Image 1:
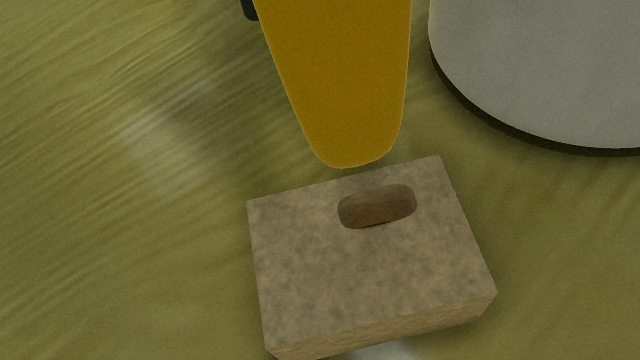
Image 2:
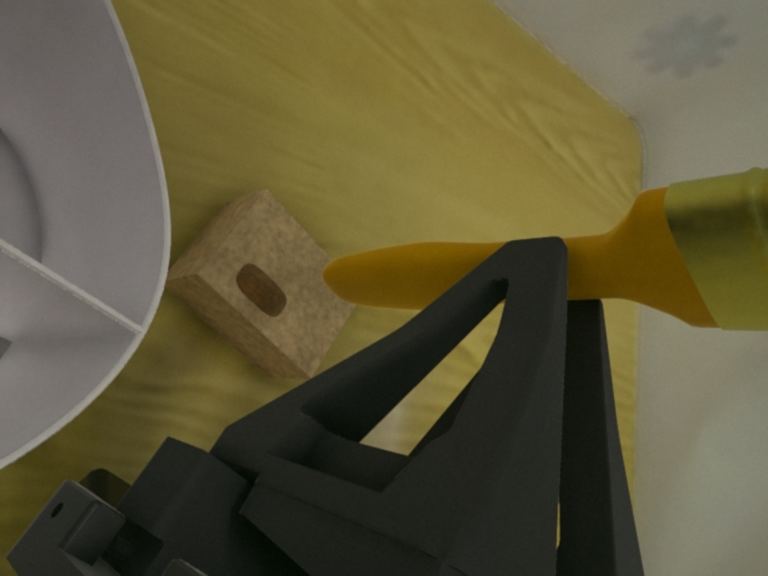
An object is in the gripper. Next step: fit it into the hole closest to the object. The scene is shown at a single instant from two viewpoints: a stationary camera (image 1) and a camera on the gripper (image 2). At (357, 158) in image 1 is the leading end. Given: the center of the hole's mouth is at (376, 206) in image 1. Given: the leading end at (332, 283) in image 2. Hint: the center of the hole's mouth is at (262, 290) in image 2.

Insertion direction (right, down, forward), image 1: [0.12, 0.51, 0.85]
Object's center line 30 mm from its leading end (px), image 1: (341, 49)
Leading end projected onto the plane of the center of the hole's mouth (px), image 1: (363, 223)

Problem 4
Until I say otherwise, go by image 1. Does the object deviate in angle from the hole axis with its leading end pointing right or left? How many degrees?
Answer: Right, 2 degrees

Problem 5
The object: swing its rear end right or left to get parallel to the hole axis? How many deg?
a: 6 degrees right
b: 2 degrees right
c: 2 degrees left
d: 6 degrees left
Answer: b

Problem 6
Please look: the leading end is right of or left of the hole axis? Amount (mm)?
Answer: Left, 4.0 mm

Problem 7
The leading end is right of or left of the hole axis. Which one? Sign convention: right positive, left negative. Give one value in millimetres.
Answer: -4.0
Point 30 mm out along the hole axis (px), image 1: (375, 145)
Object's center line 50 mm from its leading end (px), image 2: (444, 276)

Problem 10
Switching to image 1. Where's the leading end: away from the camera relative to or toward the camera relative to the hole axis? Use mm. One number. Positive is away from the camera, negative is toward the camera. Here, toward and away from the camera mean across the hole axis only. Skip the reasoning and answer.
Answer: -5.1

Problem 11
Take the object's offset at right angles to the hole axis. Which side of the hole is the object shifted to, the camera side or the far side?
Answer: The camera side, 5.1 mm.

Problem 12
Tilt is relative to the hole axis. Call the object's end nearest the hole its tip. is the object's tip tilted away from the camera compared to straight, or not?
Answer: no

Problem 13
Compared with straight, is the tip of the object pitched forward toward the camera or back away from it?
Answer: The tip is pitched forward toward the camera.
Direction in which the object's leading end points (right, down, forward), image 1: [0.16, 0.54, 0.83]
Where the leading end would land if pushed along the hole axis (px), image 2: (277, 290)
